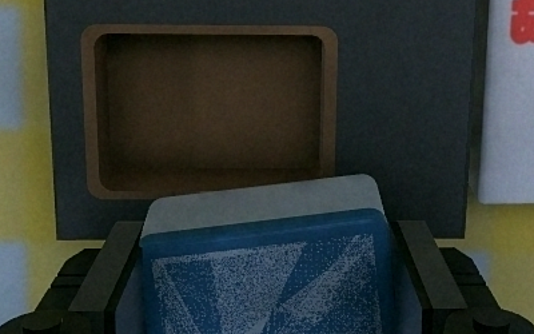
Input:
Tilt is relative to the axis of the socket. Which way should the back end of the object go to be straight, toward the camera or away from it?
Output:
Toward the camera, by 2°.

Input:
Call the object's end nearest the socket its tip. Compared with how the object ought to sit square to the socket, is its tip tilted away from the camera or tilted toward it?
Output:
Toward it

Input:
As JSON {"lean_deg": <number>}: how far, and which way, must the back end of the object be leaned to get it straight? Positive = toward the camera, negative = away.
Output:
{"lean_deg": 2}

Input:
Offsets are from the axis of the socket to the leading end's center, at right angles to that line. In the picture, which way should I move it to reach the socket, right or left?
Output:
left

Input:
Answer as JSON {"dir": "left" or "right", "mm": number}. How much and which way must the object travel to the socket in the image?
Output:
{"dir": "left", "mm": 14.3}

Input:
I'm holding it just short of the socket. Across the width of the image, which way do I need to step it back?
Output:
To the left.

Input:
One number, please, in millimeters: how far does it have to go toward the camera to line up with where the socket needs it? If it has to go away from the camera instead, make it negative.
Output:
+24.8 mm

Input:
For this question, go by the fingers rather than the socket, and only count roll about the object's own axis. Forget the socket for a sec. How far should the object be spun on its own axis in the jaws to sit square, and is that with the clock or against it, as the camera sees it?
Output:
7 degrees with the clock

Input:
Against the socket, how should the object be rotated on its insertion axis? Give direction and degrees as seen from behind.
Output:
Clockwise 7°

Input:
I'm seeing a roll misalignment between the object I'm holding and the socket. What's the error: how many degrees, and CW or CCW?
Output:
7° CCW

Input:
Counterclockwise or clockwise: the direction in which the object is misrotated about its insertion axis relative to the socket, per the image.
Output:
counterclockwise
